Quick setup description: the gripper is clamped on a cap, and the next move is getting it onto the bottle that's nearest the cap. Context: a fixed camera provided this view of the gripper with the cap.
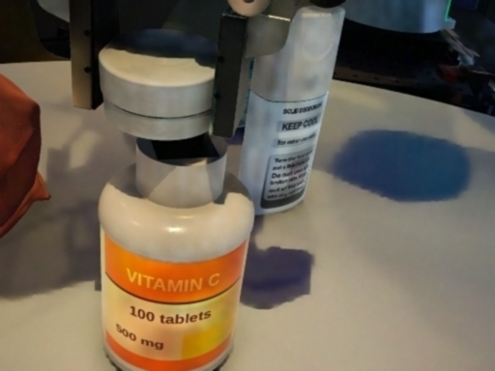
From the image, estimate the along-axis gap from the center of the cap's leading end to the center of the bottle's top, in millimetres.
12.9 mm
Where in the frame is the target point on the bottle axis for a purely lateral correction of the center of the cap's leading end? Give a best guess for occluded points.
(185, 108)
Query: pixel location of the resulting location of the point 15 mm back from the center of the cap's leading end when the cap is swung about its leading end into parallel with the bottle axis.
(166, 64)
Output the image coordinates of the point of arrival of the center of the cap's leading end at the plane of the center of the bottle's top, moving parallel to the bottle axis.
(162, 142)
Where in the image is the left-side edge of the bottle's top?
(136, 139)
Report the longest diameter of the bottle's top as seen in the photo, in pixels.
92 px
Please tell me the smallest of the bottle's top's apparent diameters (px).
43 px
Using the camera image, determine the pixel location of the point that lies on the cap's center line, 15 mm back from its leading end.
(164, 66)
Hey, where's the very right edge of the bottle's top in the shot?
(228, 146)
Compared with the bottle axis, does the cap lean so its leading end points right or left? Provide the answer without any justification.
right
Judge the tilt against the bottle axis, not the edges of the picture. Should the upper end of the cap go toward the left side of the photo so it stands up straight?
No
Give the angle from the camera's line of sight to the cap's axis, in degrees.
59.6°
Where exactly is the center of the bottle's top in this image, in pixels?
(182, 143)
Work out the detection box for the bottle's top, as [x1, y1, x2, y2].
[136, 122, 228, 166]
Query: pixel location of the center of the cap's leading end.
(164, 107)
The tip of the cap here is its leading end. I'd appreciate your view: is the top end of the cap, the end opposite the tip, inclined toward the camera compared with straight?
Yes
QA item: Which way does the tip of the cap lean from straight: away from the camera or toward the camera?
The tip leans 5.6° away from the camera.
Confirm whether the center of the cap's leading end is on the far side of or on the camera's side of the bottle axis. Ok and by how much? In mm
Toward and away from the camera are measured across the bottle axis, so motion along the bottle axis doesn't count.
camera's side, 0.6 mm
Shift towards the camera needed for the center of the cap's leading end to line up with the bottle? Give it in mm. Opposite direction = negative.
-0.6
